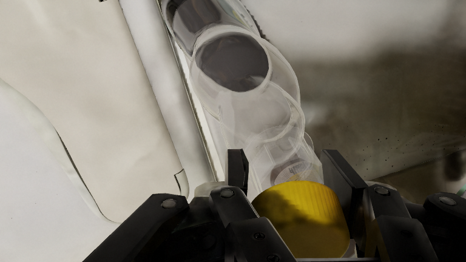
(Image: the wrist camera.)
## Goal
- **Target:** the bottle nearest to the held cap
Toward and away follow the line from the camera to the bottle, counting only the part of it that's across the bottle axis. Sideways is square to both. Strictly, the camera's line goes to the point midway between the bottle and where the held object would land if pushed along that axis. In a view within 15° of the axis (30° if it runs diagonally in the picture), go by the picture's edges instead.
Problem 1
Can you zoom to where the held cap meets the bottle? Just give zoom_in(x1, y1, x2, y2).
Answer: zoom_in(170, 82, 350, 262)
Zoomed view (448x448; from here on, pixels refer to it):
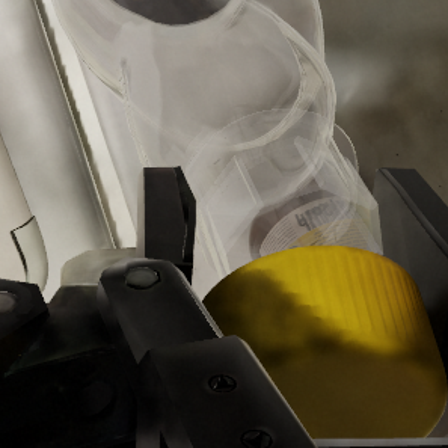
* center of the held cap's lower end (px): [306, 321]
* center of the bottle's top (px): [302, 254]
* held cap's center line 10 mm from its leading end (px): [318, 377]
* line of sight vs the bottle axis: 46°
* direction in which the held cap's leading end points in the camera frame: [-0.05, -0.64, 0.77]
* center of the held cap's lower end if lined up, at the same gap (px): [332, 314]
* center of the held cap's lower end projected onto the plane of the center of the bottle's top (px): [278, 261]

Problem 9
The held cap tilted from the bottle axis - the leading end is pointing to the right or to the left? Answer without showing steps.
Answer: right

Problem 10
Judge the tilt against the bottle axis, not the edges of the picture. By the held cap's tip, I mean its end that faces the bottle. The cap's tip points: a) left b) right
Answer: b

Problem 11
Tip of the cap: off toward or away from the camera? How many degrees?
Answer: Toward, 3°

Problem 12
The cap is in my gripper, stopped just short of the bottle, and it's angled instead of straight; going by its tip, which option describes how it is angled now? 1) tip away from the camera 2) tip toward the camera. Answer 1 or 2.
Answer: 2
